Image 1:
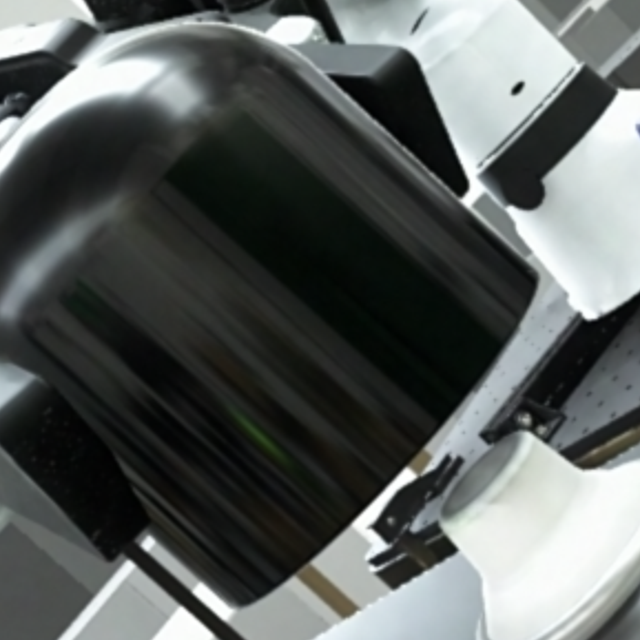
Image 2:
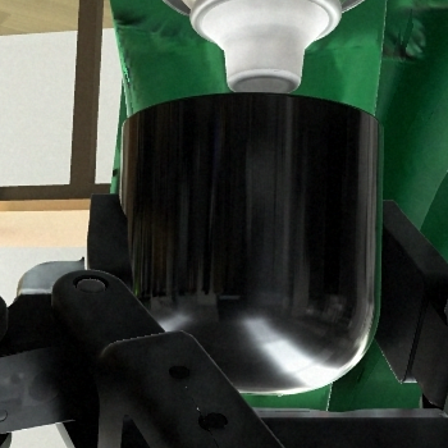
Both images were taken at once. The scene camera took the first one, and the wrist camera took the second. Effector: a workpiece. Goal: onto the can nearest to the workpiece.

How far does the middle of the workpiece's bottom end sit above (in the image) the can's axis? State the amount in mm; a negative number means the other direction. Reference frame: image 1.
-4.4
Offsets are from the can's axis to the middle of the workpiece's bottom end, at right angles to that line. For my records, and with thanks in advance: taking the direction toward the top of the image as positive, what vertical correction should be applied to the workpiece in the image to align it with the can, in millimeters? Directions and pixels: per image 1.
+4.4 mm
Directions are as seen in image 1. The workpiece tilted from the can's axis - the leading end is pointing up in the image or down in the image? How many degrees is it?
0 deg
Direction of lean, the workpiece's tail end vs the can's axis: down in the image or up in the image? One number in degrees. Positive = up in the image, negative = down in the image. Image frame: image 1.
0
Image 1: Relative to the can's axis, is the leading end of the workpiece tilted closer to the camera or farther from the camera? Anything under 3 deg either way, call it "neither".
neither
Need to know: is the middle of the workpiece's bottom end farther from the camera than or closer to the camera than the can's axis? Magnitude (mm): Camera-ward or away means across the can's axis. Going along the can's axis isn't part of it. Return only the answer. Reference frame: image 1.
Farther, 1.6 mm
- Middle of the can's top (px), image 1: (479, 475)
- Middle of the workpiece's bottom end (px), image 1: (382, 435)
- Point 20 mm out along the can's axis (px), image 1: (357, 360)
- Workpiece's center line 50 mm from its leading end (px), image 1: (63, 143)
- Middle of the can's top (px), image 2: (263, 87)
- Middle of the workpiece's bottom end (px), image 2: (249, 134)
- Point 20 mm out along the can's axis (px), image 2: (262, 178)
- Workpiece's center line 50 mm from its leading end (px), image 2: (243, 377)
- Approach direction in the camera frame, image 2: [0.04, -0.99, 0.15]
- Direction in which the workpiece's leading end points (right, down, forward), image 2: [0.05, -0.99, 0.15]
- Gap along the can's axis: 11.6 mm
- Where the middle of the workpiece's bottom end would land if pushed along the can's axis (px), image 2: (250, 81)
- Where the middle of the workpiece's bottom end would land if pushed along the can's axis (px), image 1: (452, 500)
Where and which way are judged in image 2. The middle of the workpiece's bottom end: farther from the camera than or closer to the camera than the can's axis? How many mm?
Closer, 3.8 mm
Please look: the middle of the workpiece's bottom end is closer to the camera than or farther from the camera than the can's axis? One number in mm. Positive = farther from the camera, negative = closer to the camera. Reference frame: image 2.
-3.8
